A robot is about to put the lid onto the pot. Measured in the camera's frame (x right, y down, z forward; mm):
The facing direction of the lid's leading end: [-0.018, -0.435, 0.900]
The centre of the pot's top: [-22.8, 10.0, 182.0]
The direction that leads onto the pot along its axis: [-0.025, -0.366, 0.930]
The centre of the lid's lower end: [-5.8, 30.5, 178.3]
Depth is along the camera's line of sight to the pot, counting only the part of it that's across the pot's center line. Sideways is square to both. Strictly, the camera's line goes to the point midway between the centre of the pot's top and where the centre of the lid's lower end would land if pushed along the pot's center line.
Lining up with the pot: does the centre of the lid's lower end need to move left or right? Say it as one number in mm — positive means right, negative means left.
-18.8
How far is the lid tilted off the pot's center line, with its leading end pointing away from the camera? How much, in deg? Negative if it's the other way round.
-4.4
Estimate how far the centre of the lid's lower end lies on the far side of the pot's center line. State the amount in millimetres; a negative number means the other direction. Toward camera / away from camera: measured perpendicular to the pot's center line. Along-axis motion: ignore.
15.6
